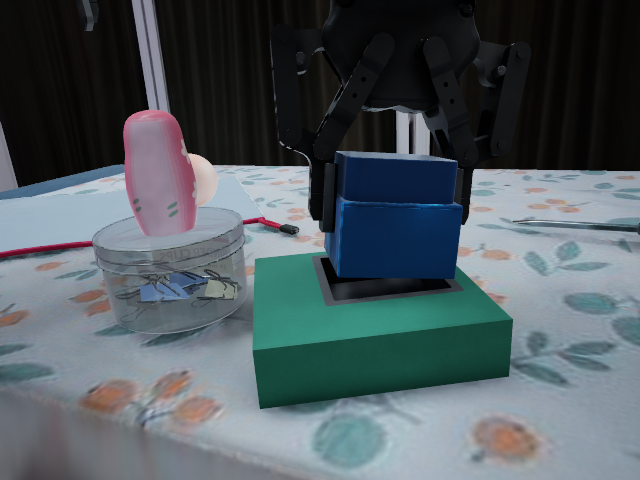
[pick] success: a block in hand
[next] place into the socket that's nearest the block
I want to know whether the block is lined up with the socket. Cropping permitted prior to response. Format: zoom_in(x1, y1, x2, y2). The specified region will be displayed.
zoom_in(250, 130, 530, 410)
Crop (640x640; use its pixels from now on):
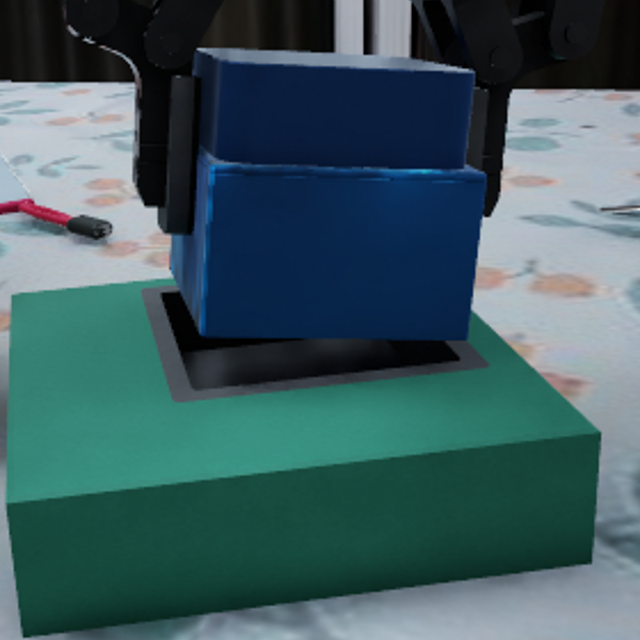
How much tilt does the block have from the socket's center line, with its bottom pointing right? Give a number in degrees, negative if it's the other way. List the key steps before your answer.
Bottom at (305, 300)
50 mm back along its center line: (321, 103)
If it were straight, that would be at (300, 106)
The difference has a component of 21.4 px right
At about 4.19 px/mm, that's 21.4 / 4.19 = 5.1 mm
Its rear end leans asin(5.1 / 50) = 6° that way, so its bottom points left
So: -6
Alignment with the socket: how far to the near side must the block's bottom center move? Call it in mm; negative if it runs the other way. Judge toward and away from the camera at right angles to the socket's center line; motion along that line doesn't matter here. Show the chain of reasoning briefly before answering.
Bottom at (305, 300), socket at (296, 323)
Gap along the axis ≈ 6.8 mm
Pushed straight in, it lands at (305, 325)
Its miss has a component of 2.1 px to the near side
Scale that way ≈ 1.53 px/mm
Offset = 2.1 / 1.53 = 1.4 mm
So: -1.4
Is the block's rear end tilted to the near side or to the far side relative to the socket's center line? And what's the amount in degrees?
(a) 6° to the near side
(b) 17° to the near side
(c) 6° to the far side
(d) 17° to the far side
c
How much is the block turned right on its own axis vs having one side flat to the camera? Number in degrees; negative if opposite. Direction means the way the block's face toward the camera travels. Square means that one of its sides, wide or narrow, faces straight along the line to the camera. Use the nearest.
15
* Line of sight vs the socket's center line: 67°
